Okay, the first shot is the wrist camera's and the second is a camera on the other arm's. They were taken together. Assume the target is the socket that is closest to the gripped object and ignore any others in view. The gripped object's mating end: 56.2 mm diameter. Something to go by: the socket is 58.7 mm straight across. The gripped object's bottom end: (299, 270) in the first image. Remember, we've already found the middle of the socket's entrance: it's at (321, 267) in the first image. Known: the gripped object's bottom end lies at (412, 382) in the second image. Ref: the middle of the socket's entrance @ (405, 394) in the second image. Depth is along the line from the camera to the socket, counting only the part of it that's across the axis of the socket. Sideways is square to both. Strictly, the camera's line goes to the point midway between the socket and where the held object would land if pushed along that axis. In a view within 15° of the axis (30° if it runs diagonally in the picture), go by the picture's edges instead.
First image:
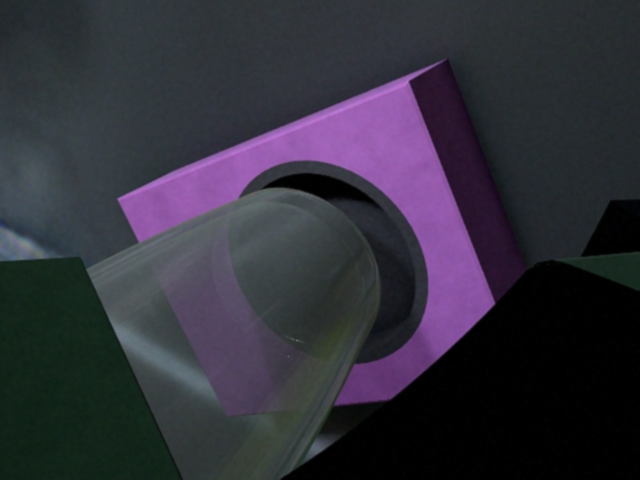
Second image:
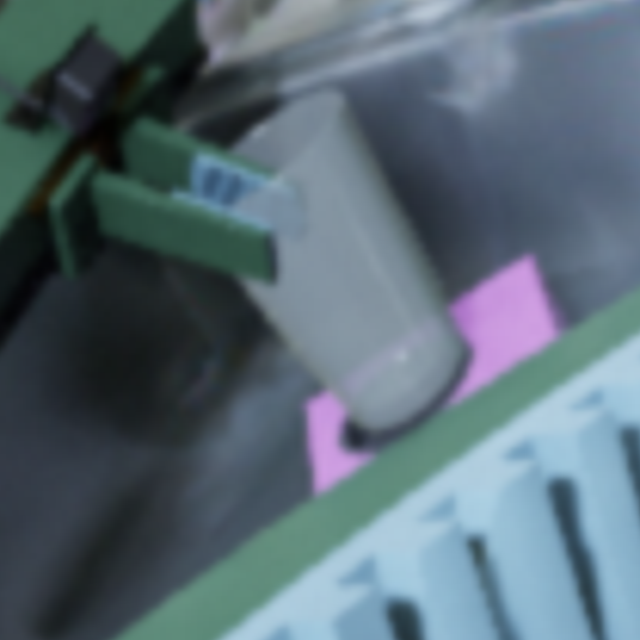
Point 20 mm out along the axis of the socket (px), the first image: (288, 298)
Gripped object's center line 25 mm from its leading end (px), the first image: (257, 310)
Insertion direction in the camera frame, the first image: [0.46, -0.39, 0.80]
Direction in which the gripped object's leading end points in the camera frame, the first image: [0.43, -0.39, 0.81]
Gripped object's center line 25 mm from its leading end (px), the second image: (379, 333)
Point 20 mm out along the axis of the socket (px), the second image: (380, 355)
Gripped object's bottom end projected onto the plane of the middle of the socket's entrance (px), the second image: (416, 389)
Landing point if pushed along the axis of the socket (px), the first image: (304, 265)
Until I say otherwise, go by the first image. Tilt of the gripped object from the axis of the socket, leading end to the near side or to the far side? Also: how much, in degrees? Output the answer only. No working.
Far side, 1°
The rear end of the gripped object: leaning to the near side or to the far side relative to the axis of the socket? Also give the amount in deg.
Near side, 1°
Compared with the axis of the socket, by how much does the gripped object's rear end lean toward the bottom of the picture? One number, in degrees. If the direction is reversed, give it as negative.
1
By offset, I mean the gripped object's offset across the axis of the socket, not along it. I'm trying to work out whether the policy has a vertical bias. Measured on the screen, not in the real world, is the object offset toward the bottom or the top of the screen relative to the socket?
Top
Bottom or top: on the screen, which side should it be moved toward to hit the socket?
bottom
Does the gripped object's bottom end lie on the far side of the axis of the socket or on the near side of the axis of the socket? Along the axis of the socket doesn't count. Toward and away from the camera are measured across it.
Far side
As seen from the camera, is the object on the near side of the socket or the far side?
far
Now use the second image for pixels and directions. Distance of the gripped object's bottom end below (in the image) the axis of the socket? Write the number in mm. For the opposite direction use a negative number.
-5.0
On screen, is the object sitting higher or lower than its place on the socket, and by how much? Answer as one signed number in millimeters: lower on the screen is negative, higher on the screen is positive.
+5.0 mm
